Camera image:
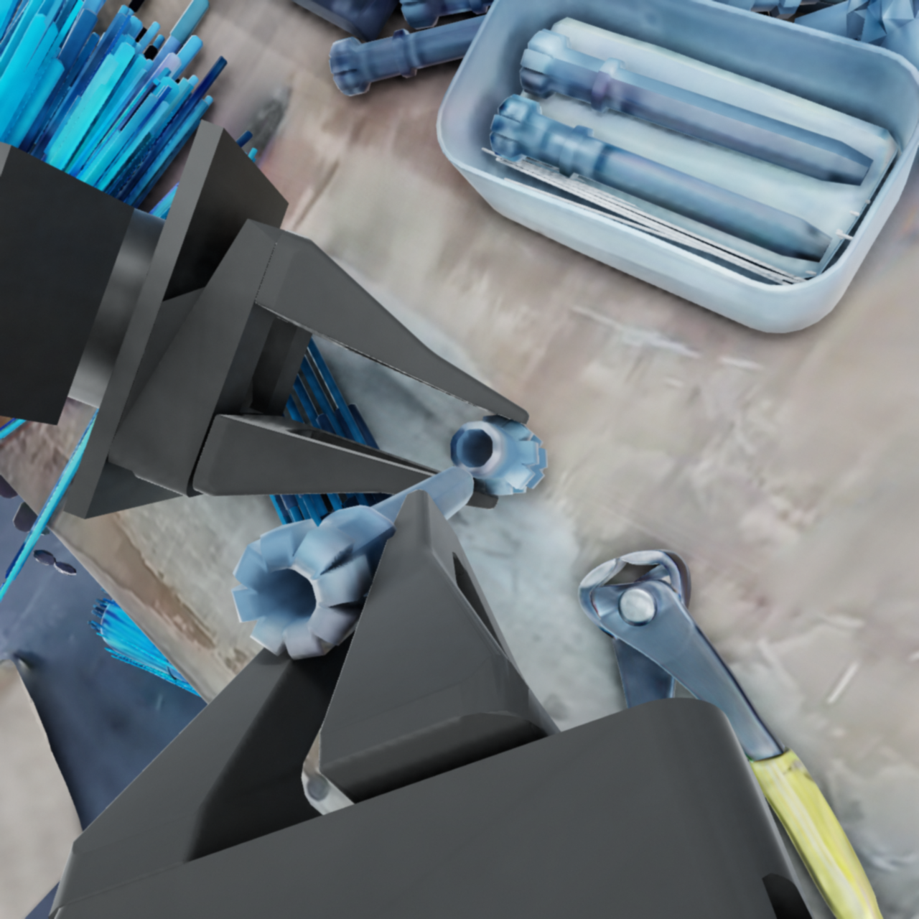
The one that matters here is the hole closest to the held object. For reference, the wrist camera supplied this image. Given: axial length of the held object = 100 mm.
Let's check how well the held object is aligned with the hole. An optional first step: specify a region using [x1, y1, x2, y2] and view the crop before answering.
[360, 400, 550, 590]
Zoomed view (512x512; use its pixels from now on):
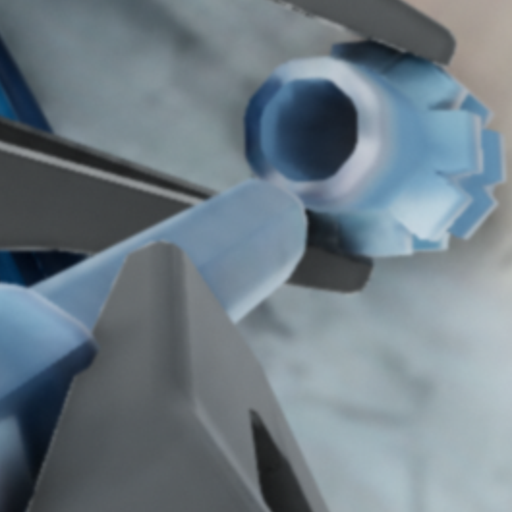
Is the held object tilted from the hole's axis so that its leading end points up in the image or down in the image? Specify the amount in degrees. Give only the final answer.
10° up
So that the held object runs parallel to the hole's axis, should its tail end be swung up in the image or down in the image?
Up
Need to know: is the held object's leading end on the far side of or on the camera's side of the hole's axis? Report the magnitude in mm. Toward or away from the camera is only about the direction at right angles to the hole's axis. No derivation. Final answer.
2.2 mm to the camera's side
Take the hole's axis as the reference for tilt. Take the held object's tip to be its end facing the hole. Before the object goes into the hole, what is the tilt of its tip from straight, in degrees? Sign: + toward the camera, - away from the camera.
-12°
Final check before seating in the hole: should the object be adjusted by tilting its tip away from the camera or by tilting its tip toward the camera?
It should be adjusted by tilting its tip 12° toward the camera.
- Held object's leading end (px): (272, 220)
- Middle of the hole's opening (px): (308, 129)
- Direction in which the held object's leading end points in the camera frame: [0.23, -0.12, 0.97]
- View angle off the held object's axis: 16°
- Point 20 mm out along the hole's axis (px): (225, 105)
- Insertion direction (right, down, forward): [0.39, 0.10, 0.91]
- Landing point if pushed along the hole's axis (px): (307, 226)
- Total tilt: 16°
